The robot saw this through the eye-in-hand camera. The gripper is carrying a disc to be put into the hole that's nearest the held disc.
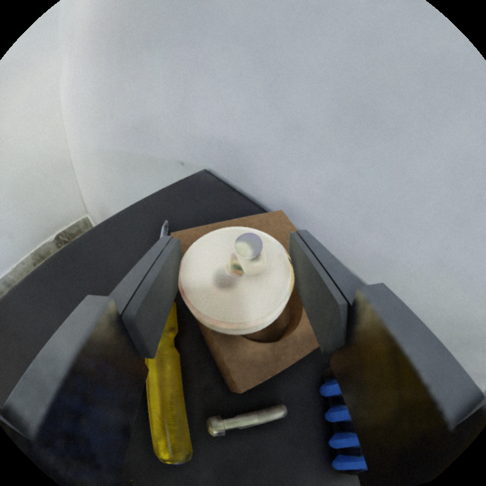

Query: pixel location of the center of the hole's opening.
(263, 299)
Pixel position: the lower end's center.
(236, 284)
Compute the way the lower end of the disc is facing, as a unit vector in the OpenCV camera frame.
[0.00, 0.62, 0.78]
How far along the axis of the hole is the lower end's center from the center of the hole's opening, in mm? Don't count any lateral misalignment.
16 mm
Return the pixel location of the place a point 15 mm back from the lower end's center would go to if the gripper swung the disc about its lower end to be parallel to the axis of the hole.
(246, 264)
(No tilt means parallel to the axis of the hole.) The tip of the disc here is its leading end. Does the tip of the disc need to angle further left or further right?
Further left
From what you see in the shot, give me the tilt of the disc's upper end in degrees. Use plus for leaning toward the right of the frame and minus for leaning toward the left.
-14°
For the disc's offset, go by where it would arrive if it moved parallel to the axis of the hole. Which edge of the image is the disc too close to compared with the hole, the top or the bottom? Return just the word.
bottom
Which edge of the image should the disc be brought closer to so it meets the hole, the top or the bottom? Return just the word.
top
